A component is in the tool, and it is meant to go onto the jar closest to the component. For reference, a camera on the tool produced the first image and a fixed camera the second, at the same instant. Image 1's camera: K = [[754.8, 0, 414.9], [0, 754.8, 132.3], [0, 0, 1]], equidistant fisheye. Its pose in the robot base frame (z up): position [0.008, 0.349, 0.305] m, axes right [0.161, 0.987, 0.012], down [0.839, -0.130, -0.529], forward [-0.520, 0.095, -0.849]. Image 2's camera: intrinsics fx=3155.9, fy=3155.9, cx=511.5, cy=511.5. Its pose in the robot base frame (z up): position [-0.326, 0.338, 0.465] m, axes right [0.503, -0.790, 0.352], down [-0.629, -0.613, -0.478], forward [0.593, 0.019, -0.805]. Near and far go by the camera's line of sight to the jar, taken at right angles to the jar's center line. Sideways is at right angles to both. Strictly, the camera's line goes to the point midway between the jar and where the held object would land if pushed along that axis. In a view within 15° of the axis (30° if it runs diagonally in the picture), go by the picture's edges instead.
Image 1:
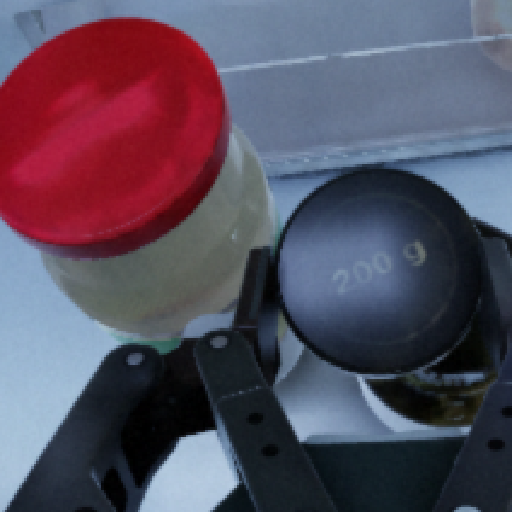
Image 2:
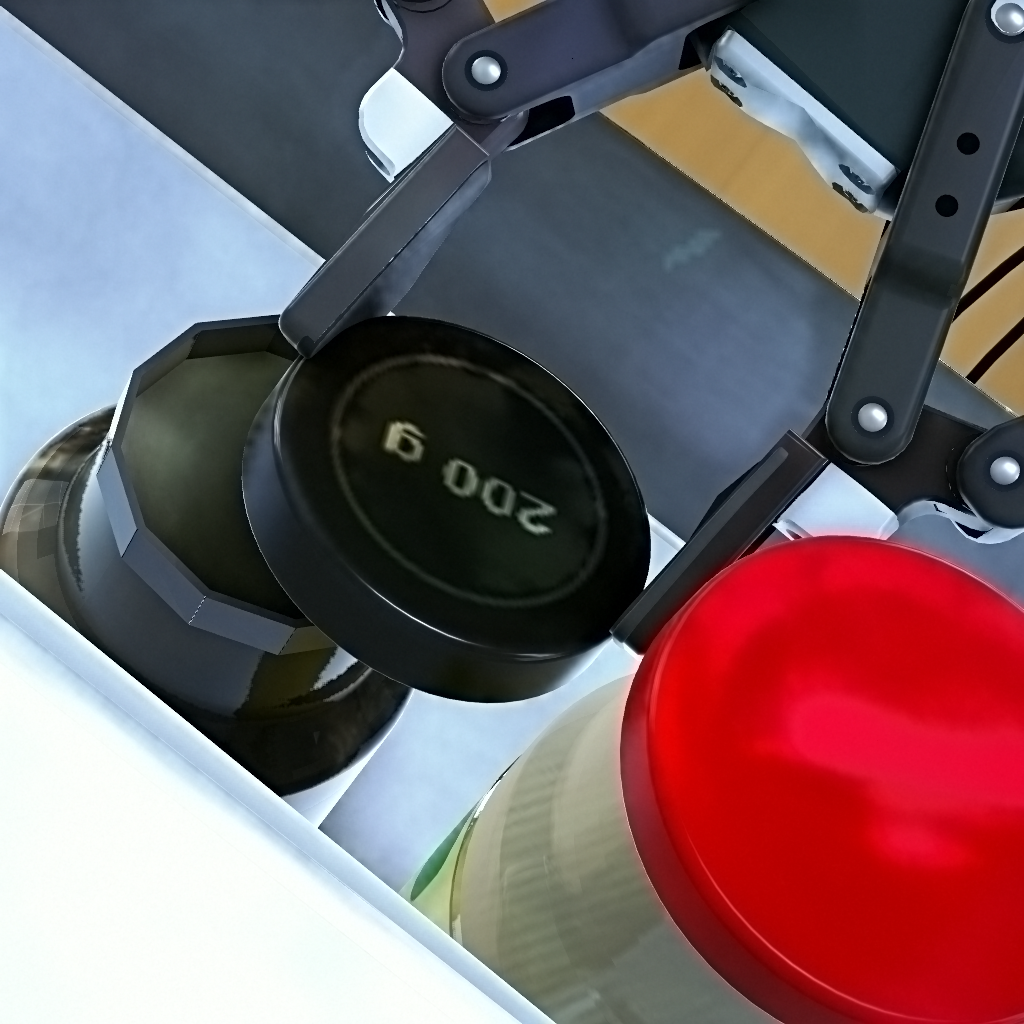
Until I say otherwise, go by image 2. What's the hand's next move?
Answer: Tilt the component's top 2.4° left and 9.6° to the near side, pivoting on its leading end. Move the component 22 mm left and 6 mm to the far side. Then push it straight on.
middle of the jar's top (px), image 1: [456, 292]
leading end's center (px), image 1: [380, 276]
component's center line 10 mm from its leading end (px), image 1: [379, 269]
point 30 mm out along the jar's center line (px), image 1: [463, 255]
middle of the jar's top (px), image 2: [288, 467]
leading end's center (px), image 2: [433, 526]
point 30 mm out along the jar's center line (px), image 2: [352, 360]
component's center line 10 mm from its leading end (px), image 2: [464, 486]
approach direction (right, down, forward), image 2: [-0.35, 0.48, 0.81]
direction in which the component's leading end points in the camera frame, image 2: [-0.45, 0.56, 0.69]
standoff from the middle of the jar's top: 15 mm
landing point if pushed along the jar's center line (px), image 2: [398, 576]
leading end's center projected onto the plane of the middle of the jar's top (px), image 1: [381, 293]
